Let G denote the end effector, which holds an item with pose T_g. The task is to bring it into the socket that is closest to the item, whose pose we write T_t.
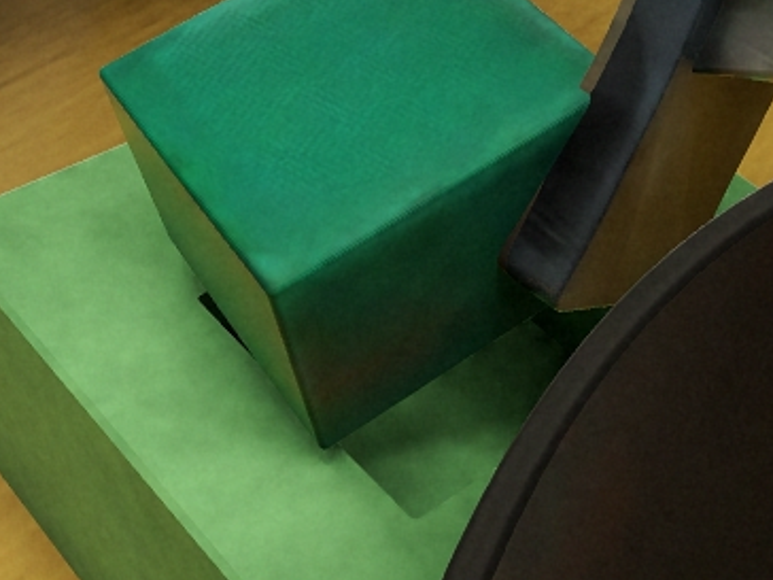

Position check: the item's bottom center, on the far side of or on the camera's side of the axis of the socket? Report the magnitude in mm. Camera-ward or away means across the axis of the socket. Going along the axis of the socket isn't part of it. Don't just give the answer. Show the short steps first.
Bottom at (393, 245), socket at (444, 316)
Gap along the axis ≈ 7.1 mm
Pushed straight in, it lands at (387, 297)
Its miss has a component of 11.0 px away from the camera
Scale that way ≈ 7.24 px/mm
Offset = 11.0 / 7.24 = 1.5 mm
Answer: 1.5 mm to the far side

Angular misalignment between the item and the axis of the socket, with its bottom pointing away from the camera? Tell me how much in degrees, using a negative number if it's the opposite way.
11

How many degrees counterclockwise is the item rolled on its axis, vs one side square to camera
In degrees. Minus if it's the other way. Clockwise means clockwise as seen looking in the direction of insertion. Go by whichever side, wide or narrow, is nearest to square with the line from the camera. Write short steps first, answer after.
Across its bottom, its midline runs from (240, 339) to (533, 159)
Square to the camera, that would run from (219, 284) to (564, 207)
So it's rolled about 23° counterclockwise
Answer: 23

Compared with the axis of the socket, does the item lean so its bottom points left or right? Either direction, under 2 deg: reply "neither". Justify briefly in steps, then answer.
Bottom at (393, 245)
20 mm back along its center line: (362, 107)
If it were straight, that would be at (411, 81)
The difference has a component of 44.0 px left
At about 11.45 px/mm, that's 44.0 / 11.45 = 3.8 mm
Its upper end leans asin(3.8 / 20) = 11° that way, so its bottom points right
Answer: Right

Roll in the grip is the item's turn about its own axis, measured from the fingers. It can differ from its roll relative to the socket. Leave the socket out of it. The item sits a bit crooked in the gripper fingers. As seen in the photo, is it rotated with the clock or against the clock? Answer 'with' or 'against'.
with

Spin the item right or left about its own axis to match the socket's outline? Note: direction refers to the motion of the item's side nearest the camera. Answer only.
Right

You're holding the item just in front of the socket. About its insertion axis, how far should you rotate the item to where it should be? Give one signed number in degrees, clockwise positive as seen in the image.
-7°
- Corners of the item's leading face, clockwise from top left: (166, 237), (447, 75), (631, 255), (325, 458)
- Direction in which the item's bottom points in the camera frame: [0.10, 0.67, 0.74]
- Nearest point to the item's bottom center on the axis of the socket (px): (452, 264)
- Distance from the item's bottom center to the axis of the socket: 6.2 mm
